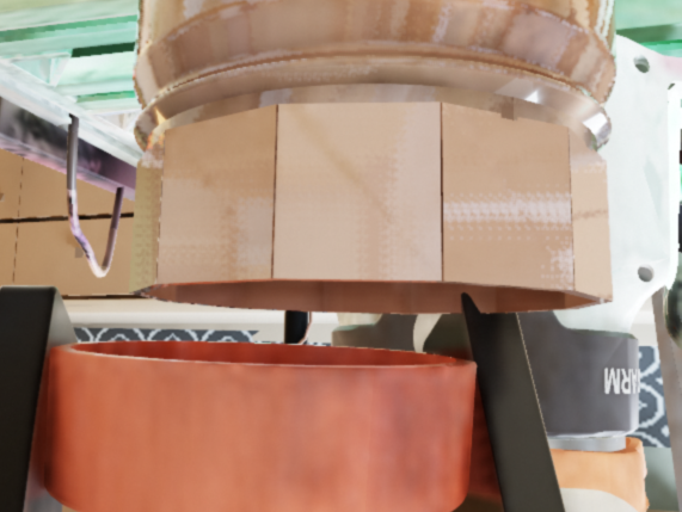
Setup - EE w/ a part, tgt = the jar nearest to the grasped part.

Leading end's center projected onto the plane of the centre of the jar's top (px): [266, 309]
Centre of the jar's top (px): [362, 301]

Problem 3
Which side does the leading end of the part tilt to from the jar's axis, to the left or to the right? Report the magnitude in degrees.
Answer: Right, 1°
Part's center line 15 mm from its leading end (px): [260, 461]

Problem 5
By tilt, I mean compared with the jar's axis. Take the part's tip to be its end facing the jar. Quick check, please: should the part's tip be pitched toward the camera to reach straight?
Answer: No

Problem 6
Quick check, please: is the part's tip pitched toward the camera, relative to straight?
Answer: Yes
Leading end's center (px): [265, 350]

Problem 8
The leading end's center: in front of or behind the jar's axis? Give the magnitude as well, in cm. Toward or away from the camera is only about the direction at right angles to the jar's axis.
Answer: Behind, 2.10 cm
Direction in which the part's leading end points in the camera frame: [0.04, -0.99, 0.11]
